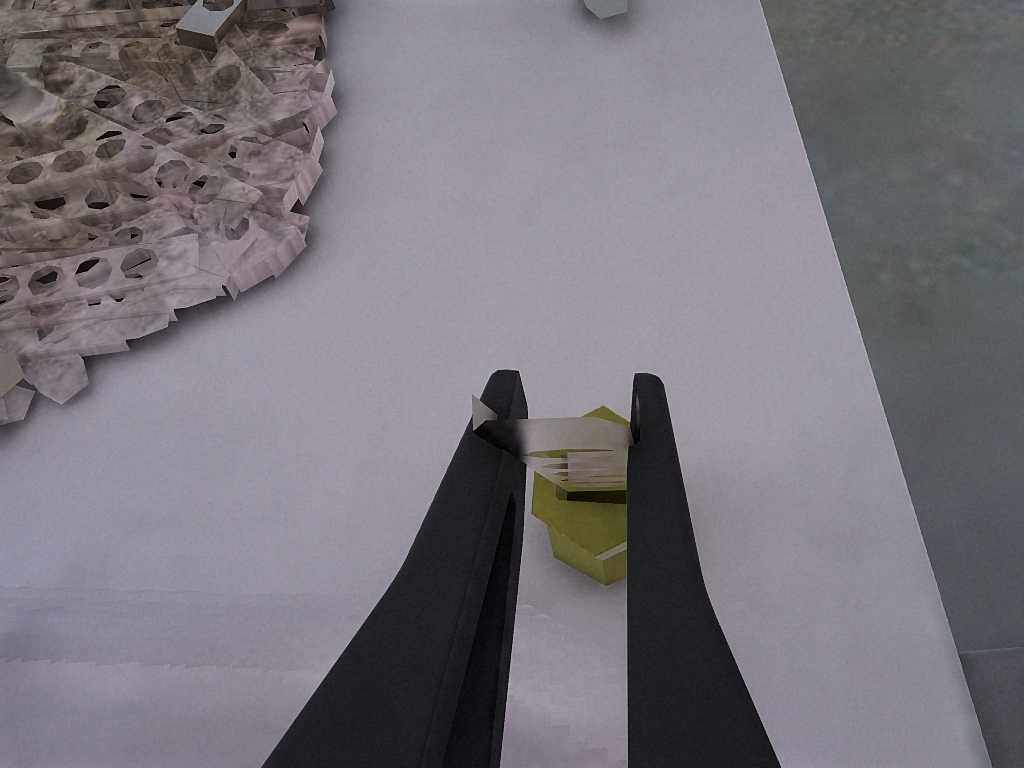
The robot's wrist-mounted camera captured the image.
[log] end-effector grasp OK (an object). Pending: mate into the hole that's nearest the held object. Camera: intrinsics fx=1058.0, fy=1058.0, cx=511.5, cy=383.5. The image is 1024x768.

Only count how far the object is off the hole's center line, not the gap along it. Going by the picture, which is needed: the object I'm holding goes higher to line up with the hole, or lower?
lower
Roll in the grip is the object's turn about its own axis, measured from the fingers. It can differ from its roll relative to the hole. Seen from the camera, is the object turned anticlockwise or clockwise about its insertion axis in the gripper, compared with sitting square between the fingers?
Anticlockwise
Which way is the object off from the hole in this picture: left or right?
right
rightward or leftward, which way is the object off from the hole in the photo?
rightward
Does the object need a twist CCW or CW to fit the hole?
It needs a 4.9° twist CW.
